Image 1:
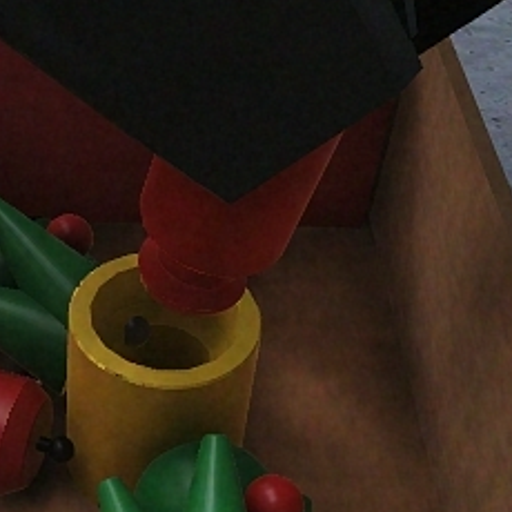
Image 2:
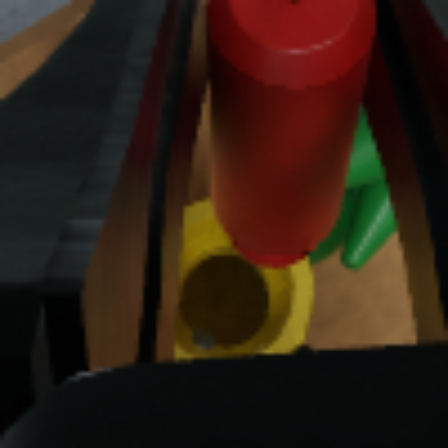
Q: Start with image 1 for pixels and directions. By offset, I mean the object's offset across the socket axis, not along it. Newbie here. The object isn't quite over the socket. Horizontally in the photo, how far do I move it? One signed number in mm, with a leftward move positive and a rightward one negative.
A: +2 mm
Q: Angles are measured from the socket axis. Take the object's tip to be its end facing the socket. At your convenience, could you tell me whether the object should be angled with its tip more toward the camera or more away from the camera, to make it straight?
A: Toward
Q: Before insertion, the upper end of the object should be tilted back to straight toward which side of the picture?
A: Left
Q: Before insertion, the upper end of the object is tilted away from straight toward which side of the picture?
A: Right
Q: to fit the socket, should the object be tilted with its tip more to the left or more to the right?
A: right
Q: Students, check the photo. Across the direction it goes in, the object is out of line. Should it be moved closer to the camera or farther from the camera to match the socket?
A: Farther
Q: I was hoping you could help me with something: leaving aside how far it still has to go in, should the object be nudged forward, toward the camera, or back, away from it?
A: back
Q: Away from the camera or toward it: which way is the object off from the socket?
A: toward
